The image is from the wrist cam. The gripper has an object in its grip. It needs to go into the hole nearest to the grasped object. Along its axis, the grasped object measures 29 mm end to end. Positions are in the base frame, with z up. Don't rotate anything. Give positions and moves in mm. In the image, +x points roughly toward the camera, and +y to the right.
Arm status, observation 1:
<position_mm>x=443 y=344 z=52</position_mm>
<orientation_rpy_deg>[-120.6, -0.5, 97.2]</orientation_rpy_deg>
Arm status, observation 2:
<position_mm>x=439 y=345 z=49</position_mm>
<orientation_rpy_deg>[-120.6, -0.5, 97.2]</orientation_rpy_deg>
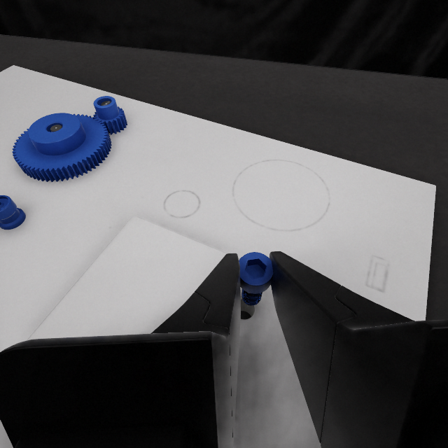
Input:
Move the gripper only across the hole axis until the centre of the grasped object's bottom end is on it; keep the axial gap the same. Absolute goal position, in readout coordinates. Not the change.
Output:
x=443 y=342 z=49
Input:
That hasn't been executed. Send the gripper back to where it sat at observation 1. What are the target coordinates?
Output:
x=443 y=344 z=52
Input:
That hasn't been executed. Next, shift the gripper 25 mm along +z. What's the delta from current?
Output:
x=0 y=0 z=25
